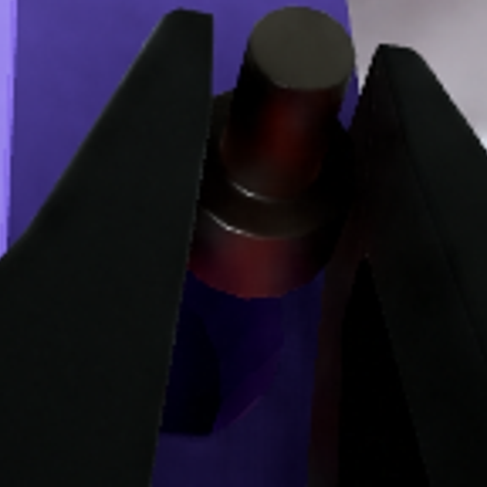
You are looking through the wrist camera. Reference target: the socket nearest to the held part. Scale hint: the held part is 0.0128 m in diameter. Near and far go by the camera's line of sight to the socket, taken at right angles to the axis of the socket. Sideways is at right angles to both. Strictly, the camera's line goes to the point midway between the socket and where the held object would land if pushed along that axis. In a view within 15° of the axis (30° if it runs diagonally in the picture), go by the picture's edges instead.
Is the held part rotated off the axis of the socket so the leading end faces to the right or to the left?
Right

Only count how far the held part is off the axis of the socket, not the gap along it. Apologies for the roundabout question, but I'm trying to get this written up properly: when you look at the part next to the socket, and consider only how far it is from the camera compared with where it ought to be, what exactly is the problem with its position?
It's too far from the camera

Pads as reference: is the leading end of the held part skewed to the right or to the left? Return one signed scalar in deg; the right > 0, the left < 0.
1

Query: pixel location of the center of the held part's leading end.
[251, 219]

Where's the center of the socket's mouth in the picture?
[178, 315]

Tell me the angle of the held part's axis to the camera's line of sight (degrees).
34°

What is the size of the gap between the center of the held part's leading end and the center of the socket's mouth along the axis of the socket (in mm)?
13 mm

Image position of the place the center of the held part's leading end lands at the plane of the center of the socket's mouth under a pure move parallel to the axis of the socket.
[182, 293]
